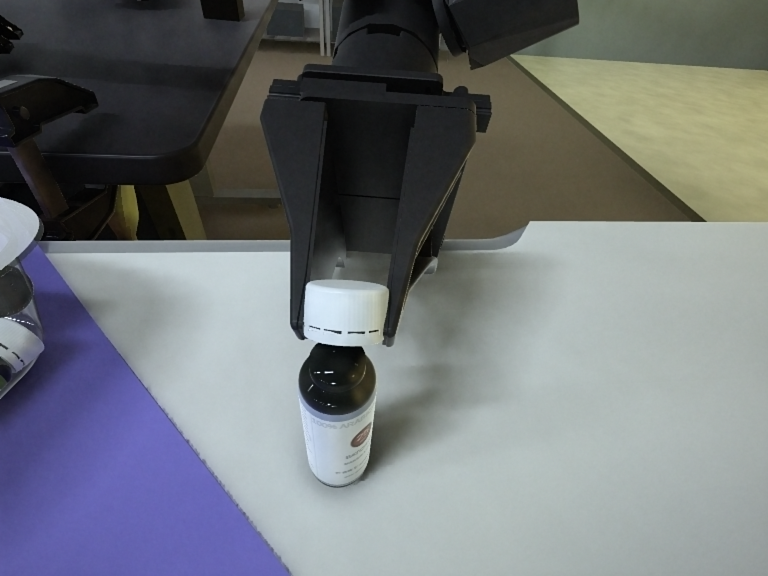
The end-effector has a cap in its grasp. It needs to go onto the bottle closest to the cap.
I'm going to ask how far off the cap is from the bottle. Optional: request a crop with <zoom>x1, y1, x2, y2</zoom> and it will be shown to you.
<zoom>270, 270, 430, 430</zoom>
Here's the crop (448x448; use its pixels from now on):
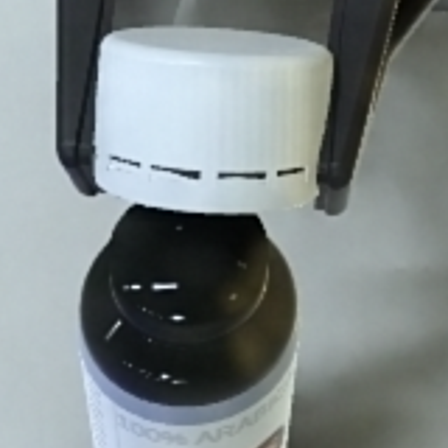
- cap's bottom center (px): [209, 183]
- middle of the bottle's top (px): [189, 247]
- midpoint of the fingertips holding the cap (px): [195, 190]
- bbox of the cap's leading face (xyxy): [94, 157, 321, 215]
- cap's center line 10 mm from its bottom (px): [215, 77]
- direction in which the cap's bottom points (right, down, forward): [-0.07, 0.99, 0.12]
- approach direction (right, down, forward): [-0.07, 0.71, 0.70]
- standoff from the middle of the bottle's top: 11 mm
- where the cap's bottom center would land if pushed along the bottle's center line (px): [208, 250]
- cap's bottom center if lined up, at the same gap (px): [188, 179]
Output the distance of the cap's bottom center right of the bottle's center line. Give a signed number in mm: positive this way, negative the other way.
2
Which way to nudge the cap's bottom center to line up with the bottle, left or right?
left
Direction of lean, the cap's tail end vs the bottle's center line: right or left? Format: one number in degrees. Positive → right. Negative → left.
4
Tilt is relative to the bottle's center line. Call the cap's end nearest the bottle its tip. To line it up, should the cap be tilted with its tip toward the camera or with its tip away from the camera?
Tilt it 37° with its tip away from the camera.
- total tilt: 37°
